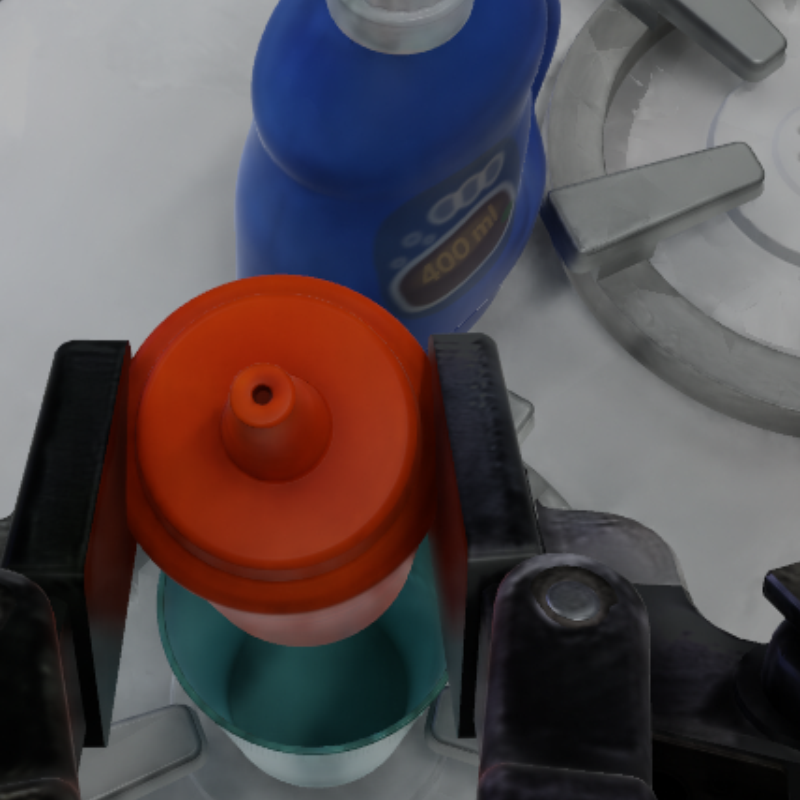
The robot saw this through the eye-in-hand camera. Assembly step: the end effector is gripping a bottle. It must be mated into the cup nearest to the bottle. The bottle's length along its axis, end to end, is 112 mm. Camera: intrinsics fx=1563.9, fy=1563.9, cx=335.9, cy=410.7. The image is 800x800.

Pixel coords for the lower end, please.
x=302, y=533

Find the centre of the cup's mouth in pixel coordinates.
x=313, y=596

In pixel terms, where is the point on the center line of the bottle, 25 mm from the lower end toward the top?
x=297, y=513

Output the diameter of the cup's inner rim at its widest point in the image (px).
299

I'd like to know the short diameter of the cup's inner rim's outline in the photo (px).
287

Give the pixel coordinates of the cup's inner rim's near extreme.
x=324, y=747

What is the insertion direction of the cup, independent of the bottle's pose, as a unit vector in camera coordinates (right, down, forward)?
[0.01, 0.39, 0.92]

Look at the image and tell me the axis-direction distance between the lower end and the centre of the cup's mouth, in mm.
4

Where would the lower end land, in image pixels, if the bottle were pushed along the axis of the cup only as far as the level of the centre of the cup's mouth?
x=303, y=541

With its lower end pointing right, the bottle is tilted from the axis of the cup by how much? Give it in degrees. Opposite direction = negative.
1

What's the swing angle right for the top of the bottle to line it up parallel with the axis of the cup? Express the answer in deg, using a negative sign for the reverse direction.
1

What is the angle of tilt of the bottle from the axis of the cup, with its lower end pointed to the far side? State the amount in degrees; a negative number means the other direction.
12

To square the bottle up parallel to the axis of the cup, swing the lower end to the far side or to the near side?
Near side

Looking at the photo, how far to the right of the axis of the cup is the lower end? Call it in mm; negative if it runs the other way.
-1

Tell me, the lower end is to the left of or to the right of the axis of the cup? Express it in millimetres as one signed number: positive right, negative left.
-1

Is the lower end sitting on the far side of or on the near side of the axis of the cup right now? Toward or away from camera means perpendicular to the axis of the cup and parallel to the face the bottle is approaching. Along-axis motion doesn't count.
Far side
